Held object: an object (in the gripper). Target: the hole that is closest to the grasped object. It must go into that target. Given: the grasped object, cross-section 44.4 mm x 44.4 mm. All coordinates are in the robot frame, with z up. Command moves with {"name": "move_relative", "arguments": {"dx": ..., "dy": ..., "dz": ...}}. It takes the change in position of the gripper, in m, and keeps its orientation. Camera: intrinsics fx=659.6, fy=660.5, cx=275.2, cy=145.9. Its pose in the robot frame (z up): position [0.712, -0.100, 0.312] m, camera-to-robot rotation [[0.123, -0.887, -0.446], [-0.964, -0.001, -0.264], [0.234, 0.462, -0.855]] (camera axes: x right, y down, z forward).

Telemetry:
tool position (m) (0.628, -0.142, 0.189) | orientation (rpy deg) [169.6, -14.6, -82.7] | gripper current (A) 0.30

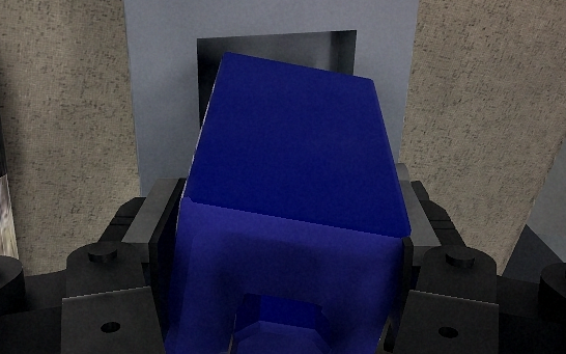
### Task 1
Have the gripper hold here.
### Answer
{"name": "move_relative", "arguments": {"dx": 0.000, "dy": 0.000, "dz": 0.000}}
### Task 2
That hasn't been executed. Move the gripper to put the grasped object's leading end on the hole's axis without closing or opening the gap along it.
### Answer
{"name": "move_relative", "arguments": {"dx": 0.002, "dy": 0.000, "dz": 0.000}}
